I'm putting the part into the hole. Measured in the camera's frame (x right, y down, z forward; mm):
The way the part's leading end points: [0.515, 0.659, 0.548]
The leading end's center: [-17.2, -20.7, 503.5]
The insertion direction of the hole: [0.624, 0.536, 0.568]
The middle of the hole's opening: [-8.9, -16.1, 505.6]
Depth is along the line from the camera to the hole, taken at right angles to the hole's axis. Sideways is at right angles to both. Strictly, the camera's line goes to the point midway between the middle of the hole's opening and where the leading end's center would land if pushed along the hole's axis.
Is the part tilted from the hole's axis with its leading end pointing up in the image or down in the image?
down

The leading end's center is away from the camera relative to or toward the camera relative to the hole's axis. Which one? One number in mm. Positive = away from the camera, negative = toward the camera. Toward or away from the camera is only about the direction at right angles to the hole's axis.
3.5

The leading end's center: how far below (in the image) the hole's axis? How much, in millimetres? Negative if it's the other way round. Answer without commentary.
1.9
